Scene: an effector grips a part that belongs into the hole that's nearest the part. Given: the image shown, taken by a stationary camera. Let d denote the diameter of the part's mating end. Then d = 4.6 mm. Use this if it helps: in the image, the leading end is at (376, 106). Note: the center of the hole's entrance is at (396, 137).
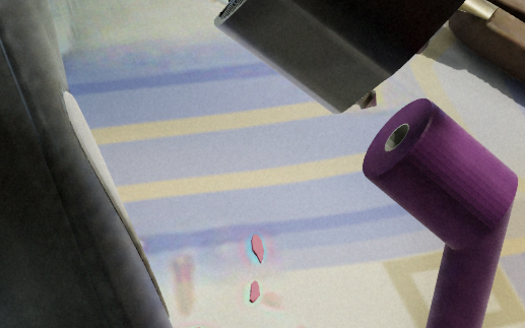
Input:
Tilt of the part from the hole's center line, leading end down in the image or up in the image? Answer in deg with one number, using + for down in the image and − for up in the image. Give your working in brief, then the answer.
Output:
Leading end at (376, 106)
10 mm back along its center line: (335, 74)
If it were straight, that would be at (338, 73)
The difference has a component of 2.7 px down in the image
At about 5.35 px/mm, that's 2.7 / 5.35 = 0.5 mm
Its rear end leans asin(0.5 / 10) = 3° that way, so its leading end points up in the image
Answer: -3

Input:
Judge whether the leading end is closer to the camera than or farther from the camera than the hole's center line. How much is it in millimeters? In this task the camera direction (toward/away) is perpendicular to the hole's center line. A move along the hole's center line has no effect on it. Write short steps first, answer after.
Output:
Leading end at (376, 106), hole at (396, 137)
Gap along the axis ≈ 8.1 mm
Pushed straight in, it lands at (407, 131)
Its miss has a component of 4.1 px closer to the camera
Scale that way ≈ 1.93 px/mm
Offset = 4.1 / 1.93 = 2.1 mm
Answer: Closer, 2.1 mm

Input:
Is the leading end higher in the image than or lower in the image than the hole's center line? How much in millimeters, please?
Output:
Higher, 2.1 mm

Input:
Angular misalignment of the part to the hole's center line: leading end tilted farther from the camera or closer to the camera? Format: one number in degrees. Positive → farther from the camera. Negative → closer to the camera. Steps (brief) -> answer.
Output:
If it were straight, the part would be seen about 69° from end-on
It's seen about 77° from end-on
Its rear end leans 77 - 69 = 8° farther from the camera, so its leading end points closer to the camera
Answer: -8
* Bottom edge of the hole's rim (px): (386, 149)
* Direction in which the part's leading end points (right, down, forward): [0.78, 0.59, 0.22]
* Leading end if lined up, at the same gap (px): (366, 111)
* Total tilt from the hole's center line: 8 degrees
